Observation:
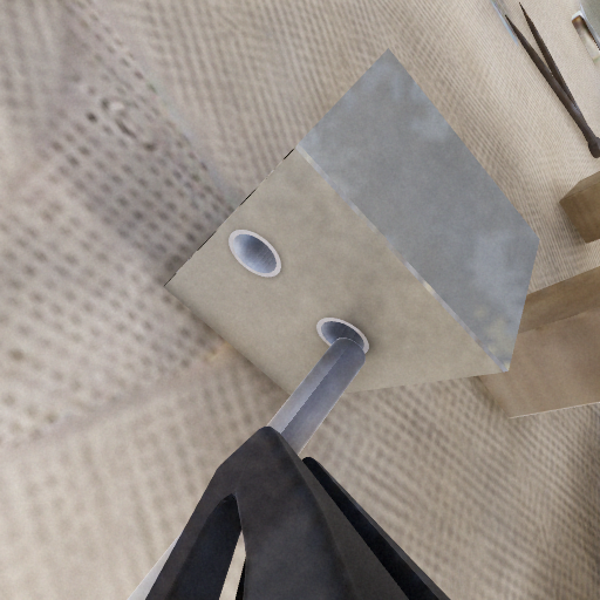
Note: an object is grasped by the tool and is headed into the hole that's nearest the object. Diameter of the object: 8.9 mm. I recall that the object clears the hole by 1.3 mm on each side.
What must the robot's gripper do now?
Swing the object's rear end 8.5° right, pivoting on its leading end. Shift the object 3.5 mm left. Then guide it straight in.
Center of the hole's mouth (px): x=342, y=337
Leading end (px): x=352, y=347
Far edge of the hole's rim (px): x=336, y=347
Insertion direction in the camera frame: [0.46, -0.70, 0.54]
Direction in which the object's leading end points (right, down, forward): [0.59, -0.64, 0.49]
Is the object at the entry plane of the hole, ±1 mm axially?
Yes
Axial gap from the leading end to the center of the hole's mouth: 1.0 mm
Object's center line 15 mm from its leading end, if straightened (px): x=326, y=398
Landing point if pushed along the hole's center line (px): x=354, y=344
